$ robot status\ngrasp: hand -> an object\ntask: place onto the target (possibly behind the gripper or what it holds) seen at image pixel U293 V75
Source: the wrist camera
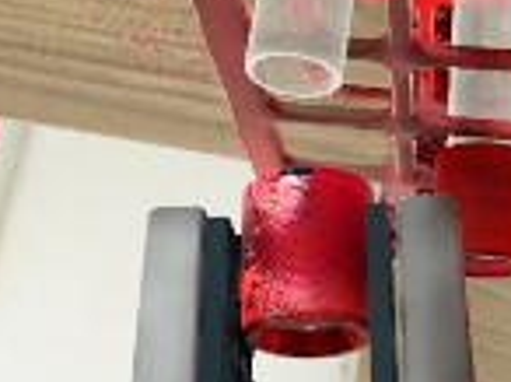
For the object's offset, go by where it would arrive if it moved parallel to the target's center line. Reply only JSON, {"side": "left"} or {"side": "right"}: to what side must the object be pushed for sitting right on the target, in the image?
{"side": "left"}

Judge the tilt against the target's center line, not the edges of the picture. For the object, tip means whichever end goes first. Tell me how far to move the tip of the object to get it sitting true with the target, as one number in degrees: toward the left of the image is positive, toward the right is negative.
-8°

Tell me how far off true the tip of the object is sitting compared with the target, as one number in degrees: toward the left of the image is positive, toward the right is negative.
8°

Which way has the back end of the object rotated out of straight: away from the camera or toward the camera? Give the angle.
Toward the camera, 5°

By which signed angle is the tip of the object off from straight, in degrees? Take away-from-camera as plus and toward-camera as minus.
+5°
